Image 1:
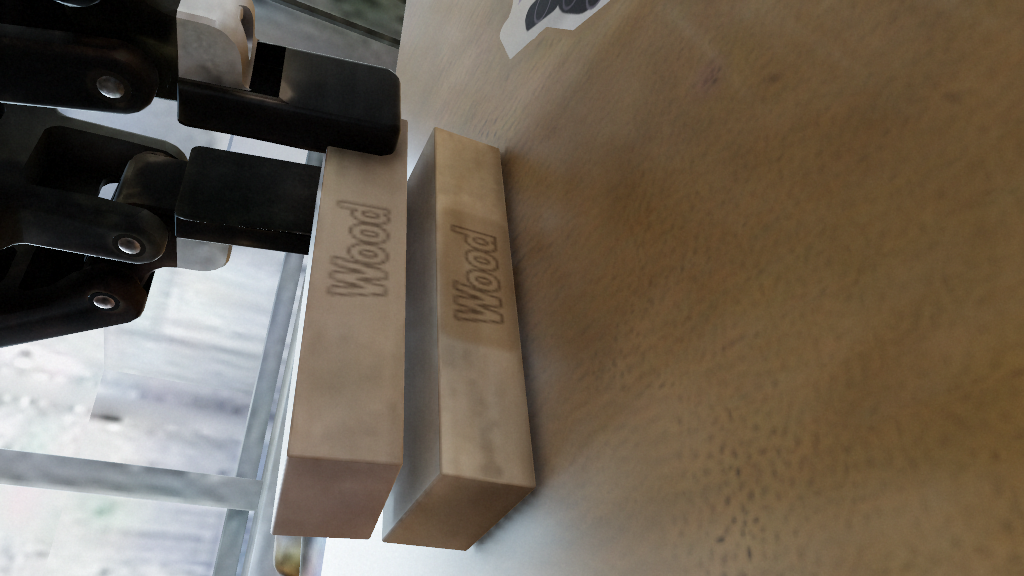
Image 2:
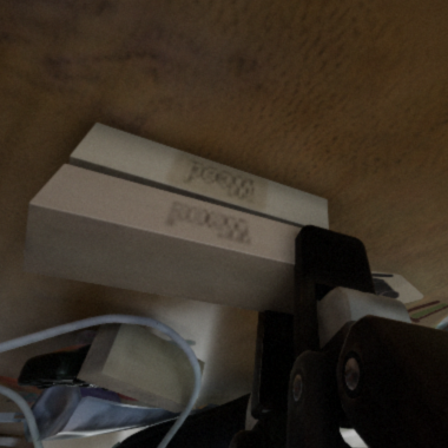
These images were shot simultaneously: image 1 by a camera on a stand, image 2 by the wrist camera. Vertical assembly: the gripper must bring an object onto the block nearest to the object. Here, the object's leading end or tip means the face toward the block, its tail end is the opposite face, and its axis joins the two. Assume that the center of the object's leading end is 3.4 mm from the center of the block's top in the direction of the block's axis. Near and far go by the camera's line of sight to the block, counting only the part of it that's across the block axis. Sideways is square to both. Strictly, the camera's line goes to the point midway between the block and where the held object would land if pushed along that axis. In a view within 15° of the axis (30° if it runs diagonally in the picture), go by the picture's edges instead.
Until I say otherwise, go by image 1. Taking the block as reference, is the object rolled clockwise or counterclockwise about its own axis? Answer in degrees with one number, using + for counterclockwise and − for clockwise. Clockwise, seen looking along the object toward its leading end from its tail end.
1
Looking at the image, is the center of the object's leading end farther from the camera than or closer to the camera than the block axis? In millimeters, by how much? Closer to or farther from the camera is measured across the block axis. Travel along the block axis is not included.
0.4 mm farther
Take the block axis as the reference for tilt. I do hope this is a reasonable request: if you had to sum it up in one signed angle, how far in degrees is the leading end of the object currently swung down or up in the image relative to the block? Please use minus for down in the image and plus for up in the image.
+5°
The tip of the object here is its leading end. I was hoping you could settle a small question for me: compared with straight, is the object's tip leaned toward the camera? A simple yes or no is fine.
Yes
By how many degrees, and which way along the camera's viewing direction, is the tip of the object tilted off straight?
6° toward the camera
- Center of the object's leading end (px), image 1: [391, 303]
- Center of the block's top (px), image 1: [410, 308]
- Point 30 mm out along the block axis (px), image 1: [233, 266]
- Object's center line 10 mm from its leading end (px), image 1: [333, 294]
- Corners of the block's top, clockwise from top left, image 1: [434, 122], [442, 474], [379, 546], [392, 209]
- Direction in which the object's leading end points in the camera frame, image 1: [0.95, 0.15, 0.29]
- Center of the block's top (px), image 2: [204, 222]
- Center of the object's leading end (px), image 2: [203, 231]
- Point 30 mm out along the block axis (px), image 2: [175, 323]
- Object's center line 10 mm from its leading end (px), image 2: [196, 258]
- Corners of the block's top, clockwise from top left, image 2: [67, 154], [331, 232], [297, 268], [61, 212]
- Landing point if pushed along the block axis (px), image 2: [206, 222]
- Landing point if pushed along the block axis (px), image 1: [410, 307]
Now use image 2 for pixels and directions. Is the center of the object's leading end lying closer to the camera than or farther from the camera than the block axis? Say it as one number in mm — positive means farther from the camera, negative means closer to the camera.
-0.2
